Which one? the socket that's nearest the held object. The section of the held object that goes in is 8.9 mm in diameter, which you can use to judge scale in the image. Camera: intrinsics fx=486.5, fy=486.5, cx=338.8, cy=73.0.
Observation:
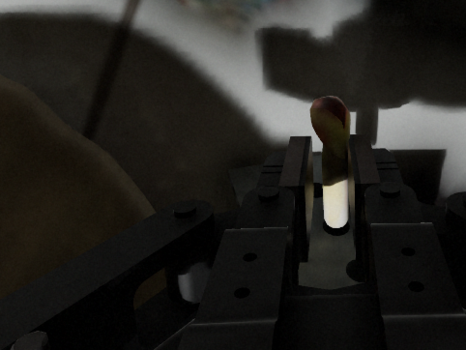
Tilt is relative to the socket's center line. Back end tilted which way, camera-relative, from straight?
Toward the camera.
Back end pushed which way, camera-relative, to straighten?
Away from the camera.
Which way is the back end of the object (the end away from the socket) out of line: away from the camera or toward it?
Toward it
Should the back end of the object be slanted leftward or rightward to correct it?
It should be slanted rightward.
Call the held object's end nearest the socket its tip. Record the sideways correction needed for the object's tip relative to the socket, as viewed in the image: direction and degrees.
Left, 5°
